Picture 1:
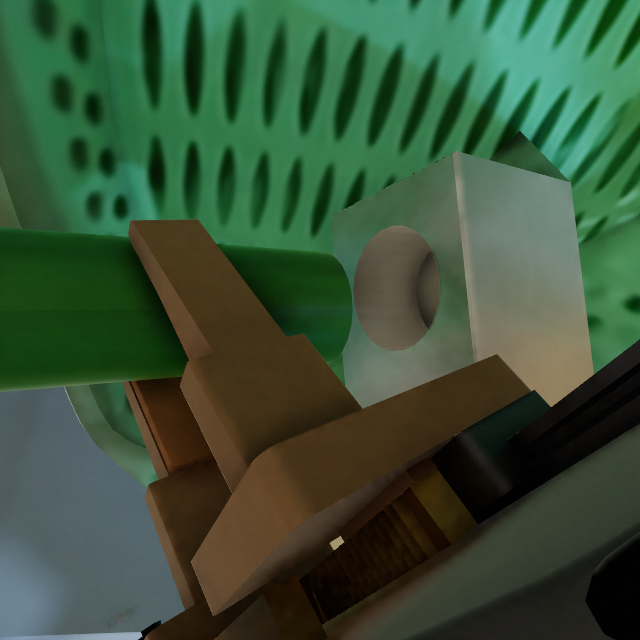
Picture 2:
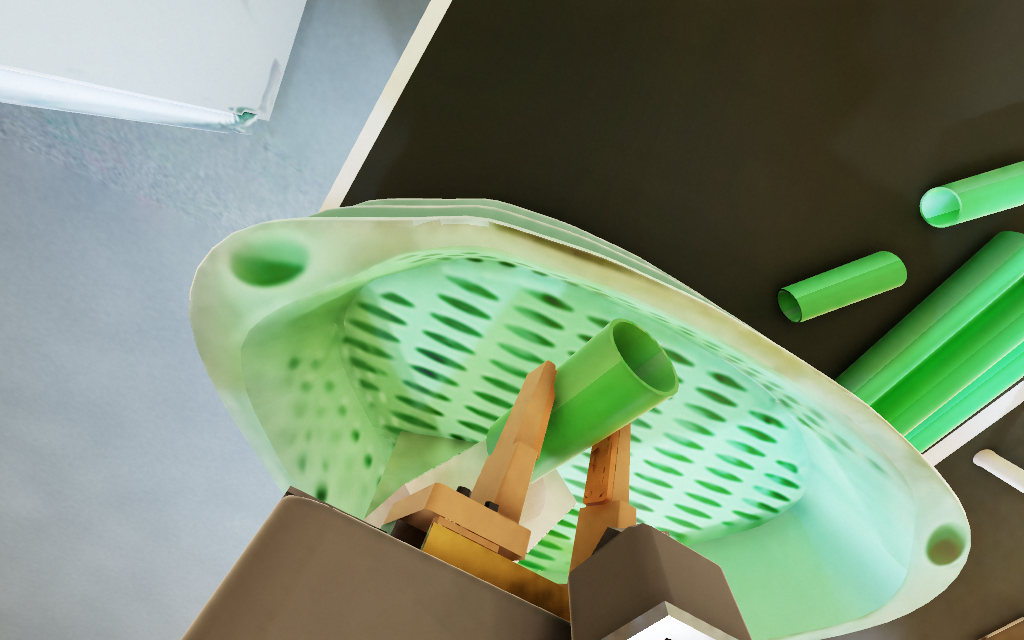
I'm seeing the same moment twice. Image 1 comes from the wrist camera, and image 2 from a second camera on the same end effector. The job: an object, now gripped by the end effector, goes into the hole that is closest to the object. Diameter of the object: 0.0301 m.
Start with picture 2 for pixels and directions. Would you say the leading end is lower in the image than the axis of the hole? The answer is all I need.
No
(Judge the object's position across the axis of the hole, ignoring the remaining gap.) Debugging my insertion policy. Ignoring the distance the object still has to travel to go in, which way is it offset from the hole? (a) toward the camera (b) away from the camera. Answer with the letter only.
a
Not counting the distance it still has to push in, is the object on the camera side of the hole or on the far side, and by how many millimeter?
On the camera side, 3.8 mm.
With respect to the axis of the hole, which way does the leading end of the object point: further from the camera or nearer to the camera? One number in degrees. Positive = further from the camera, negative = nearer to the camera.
-1
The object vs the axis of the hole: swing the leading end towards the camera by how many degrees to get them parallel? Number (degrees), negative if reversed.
-1
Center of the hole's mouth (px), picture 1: (391, 288)
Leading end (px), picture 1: (318, 308)
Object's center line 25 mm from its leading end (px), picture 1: (230, 308)
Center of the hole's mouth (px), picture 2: (517, 484)
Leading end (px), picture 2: (515, 450)
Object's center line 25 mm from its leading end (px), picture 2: (550, 424)
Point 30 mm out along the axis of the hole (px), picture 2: (557, 459)
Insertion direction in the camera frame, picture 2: [-0.55, 0.59, 0.59]
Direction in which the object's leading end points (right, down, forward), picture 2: [-0.55, 0.60, 0.58]
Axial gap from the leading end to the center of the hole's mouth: 15.2 mm
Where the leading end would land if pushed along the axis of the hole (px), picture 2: (497, 462)
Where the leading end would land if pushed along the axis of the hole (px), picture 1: (362, 307)
